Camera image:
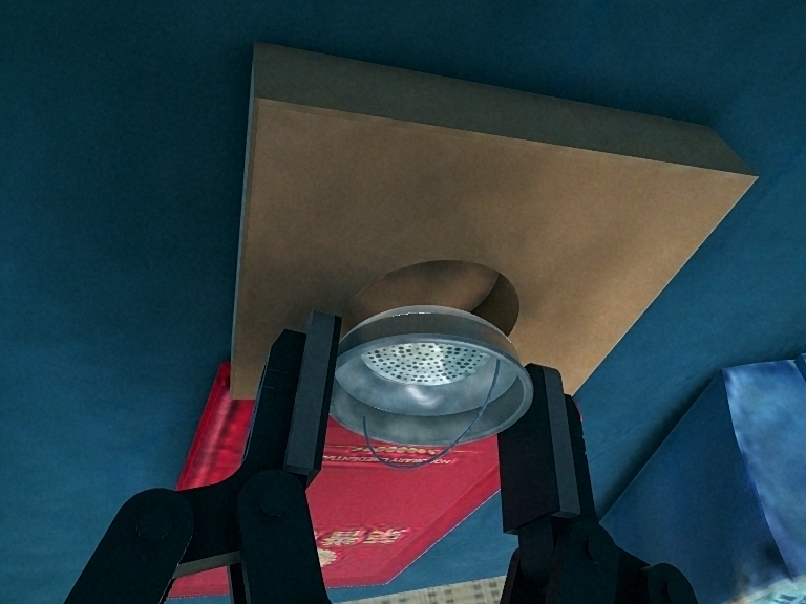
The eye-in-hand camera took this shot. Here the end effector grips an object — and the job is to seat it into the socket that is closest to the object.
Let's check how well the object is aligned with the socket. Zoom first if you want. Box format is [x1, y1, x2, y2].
[230, 90, 650, 510]
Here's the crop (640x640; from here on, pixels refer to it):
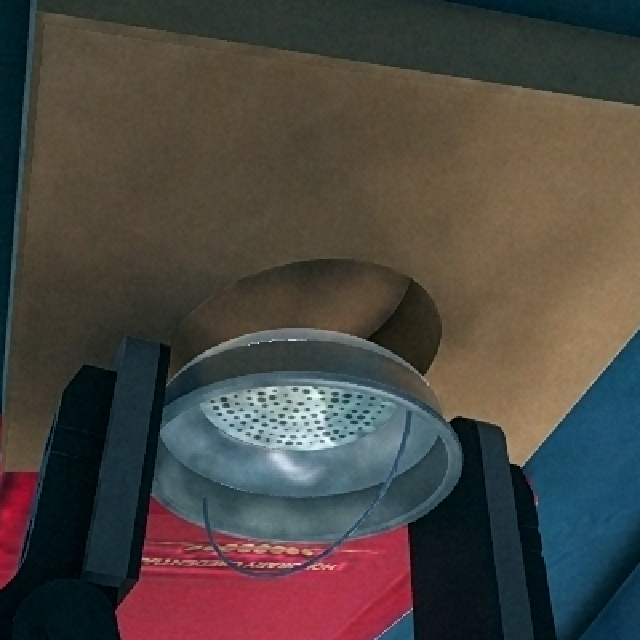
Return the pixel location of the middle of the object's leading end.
(297, 395)
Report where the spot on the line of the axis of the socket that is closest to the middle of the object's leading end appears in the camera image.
(315, 410)
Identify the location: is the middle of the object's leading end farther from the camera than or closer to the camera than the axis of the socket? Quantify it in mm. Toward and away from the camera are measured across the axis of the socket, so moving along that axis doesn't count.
Closer, 5.6 mm
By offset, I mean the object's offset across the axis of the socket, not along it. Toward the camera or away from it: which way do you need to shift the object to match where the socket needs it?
Away
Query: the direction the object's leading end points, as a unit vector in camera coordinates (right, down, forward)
[0.02, -0.77, 0.64]
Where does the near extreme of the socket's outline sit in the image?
(279, 266)
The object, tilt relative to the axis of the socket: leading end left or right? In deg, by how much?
Right, 11.3 degrees
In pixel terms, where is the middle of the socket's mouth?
(302, 362)
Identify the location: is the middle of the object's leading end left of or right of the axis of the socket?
Left
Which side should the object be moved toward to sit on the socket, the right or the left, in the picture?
right
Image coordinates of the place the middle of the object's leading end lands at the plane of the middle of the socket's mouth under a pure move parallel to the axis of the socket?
(285, 347)
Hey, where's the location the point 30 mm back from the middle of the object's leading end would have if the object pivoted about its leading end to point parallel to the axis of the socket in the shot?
(337, 557)
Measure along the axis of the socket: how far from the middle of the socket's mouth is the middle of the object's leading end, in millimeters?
10.8 mm
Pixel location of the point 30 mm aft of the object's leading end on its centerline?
(297, 562)
